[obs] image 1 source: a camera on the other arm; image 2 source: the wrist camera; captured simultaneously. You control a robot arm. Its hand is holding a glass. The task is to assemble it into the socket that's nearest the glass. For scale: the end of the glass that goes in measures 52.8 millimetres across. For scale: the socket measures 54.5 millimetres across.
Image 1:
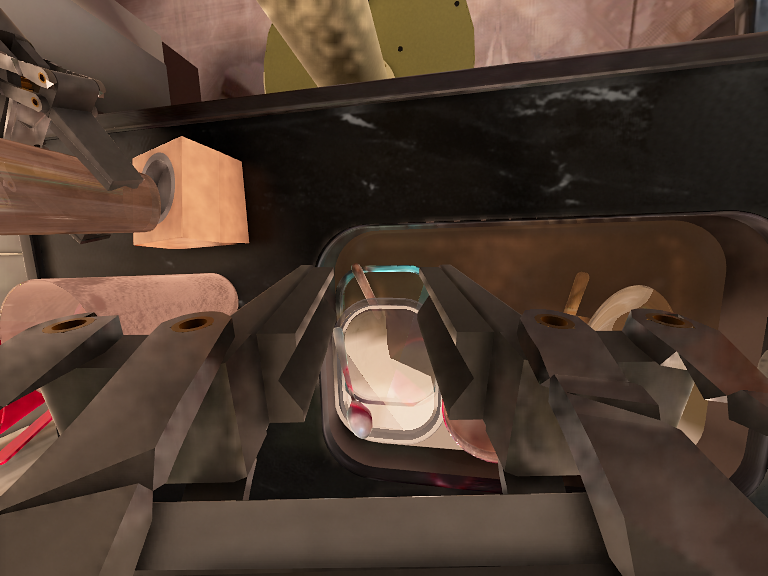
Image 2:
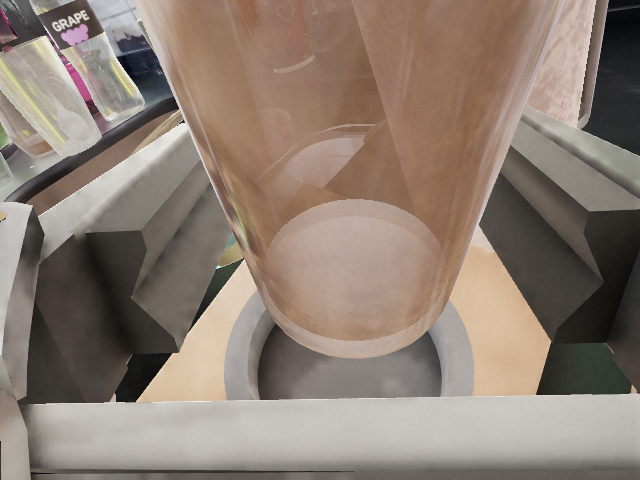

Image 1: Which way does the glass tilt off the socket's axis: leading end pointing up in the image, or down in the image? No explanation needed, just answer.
up
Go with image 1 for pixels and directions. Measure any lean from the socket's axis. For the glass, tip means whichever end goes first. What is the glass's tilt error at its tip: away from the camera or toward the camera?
The tip is off by 4° away from the camera.
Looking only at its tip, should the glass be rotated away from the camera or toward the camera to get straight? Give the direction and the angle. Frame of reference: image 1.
Toward the camera, 4°
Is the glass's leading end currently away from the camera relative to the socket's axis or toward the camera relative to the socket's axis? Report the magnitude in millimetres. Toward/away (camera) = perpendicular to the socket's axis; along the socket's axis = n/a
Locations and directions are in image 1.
toward, 10 mm
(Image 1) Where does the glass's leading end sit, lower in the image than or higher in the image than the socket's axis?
lower
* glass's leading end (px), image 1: (146, 203)
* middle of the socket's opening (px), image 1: (155, 188)
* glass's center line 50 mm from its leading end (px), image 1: (69, 194)
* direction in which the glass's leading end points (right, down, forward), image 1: [0.43, -0.13, 0.89]
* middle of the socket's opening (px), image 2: (345, 352)
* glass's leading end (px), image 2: (353, 276)
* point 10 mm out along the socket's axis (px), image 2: (343, 339)
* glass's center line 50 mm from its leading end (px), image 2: (350, 116)
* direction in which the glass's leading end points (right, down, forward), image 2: [0.07, 0.67, 0.74]
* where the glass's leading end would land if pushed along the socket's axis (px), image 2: (354, 293)
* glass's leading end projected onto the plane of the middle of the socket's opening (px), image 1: (159, 206)
